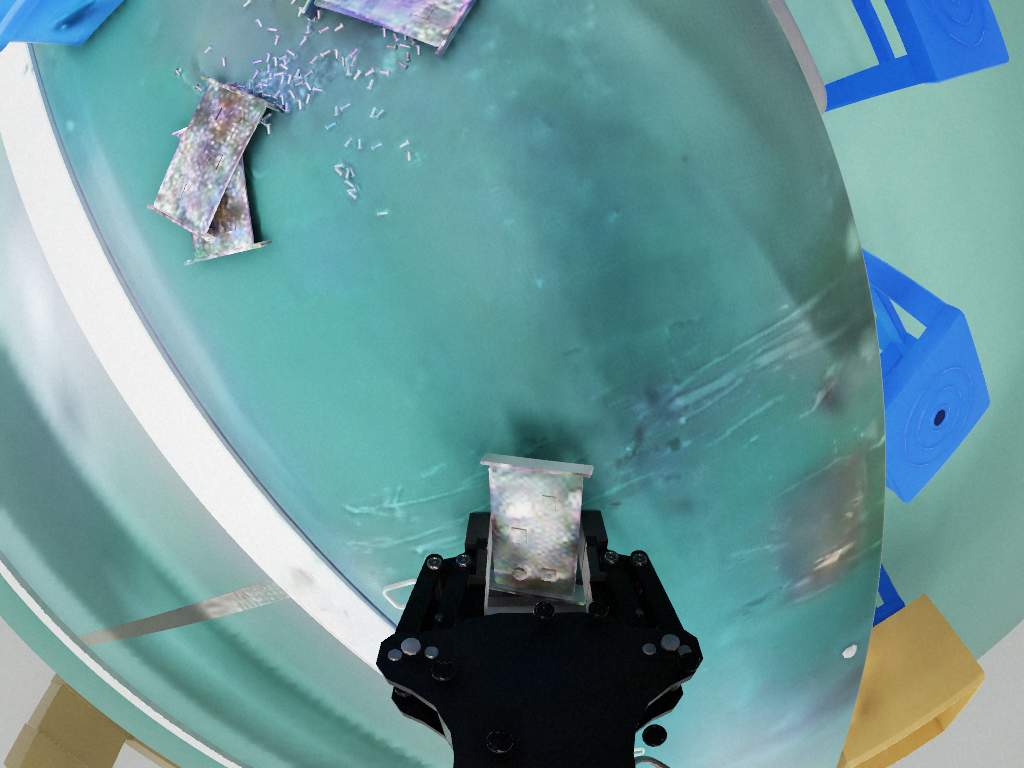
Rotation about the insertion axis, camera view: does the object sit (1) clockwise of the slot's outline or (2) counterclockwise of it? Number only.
1

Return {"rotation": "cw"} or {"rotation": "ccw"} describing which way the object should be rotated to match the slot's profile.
{"rotation": "ccw"}

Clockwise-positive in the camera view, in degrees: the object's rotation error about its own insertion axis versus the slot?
16.2°

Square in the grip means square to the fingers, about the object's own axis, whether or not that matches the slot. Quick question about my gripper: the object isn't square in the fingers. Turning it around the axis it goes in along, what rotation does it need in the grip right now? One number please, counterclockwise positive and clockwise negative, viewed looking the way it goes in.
15.4°

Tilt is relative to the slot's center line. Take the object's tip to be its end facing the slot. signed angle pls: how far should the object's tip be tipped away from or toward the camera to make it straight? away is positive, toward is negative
+3.7°

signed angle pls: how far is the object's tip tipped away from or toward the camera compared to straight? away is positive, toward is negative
-3.7°
